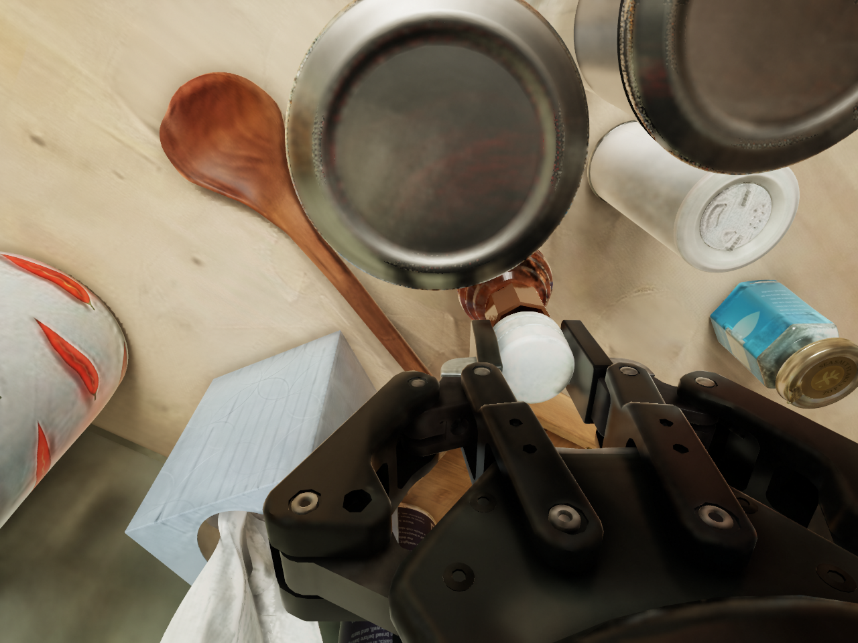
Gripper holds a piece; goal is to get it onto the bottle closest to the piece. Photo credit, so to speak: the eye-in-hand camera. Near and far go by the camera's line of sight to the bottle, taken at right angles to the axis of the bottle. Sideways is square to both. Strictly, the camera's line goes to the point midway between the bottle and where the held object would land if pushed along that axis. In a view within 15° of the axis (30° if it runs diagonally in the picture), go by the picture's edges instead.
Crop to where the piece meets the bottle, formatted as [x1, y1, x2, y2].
[440, 240, 580, 380]
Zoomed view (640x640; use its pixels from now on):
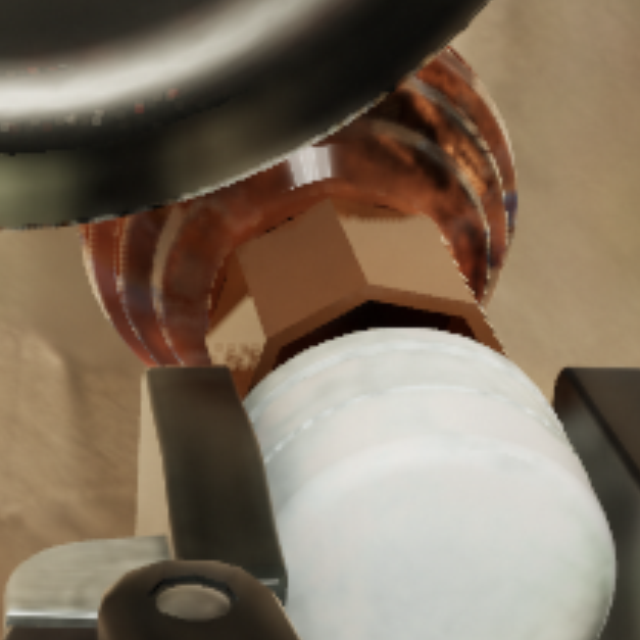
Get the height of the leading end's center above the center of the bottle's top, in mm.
4 mm
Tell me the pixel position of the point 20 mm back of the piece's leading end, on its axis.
(435, 610)
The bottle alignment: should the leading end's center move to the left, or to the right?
Right
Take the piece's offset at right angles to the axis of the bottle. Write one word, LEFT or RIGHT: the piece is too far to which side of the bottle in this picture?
LEFT
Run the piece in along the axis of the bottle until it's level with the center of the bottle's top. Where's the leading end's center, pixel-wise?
(375, 458)
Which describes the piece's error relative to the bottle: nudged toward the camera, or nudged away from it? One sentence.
It's nudged away from the camera.
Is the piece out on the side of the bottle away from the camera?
Yes
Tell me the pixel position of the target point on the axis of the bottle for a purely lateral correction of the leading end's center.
(387, 434)
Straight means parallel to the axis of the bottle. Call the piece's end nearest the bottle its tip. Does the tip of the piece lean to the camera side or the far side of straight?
It leans to the far side, by 6°.
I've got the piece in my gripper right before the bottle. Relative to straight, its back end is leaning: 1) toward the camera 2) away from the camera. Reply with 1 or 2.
1
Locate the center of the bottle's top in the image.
(377, 410)
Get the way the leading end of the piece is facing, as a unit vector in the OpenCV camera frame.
[0.00, -0.43, 0.90]
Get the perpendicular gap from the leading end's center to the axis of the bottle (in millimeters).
5 mm
